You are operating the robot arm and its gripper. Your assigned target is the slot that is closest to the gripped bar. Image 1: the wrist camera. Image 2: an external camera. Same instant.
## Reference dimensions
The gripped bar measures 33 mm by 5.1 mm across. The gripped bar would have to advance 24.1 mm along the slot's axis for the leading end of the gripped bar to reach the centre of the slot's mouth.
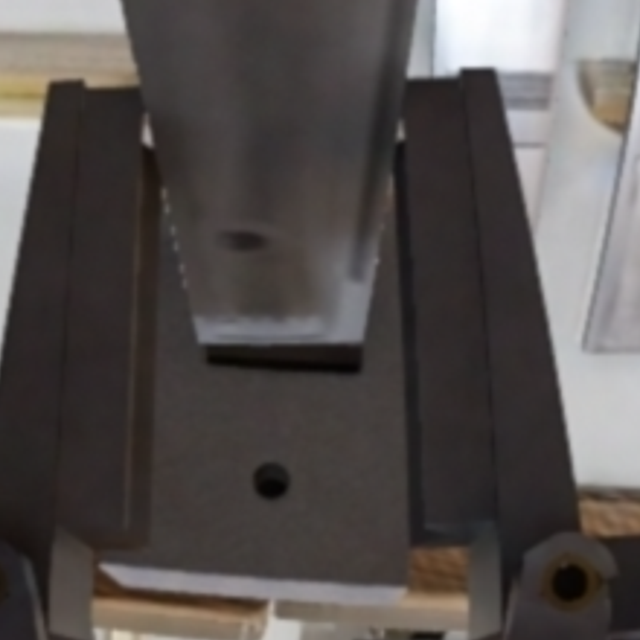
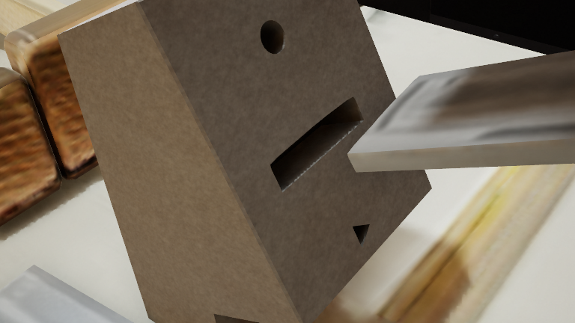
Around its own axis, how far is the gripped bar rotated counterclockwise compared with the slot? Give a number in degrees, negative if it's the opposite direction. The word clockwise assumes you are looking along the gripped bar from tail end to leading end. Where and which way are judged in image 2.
5

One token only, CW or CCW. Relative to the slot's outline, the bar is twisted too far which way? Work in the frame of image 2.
CCW

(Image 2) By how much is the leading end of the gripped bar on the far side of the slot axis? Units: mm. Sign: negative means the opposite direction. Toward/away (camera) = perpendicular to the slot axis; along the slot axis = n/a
-1.7

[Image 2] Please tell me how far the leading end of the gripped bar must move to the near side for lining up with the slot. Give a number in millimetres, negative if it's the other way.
-1.7
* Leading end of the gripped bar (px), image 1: (280, 331)
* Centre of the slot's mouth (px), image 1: (281, 353)
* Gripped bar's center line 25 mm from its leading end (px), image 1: (279, 282)
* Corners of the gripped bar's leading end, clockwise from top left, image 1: (198, 320), (362, 318), (363, 342), (197, 344)
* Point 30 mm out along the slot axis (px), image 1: (279, 304)
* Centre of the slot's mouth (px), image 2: (319, 140)
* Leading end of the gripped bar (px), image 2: (389, 120)
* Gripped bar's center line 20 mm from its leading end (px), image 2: (466, 111)
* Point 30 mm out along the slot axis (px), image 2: (416, 130)
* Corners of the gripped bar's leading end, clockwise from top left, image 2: (418, 73), (426, 91), (355, 172), (346, 153)
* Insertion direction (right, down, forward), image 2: [-0.68, 0.05, 0.73]
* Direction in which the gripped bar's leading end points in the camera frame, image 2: [-0.68, 0.04, 0.73]
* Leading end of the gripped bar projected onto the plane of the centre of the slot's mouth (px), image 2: (313, 128)
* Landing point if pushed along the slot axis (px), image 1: (281, 369)
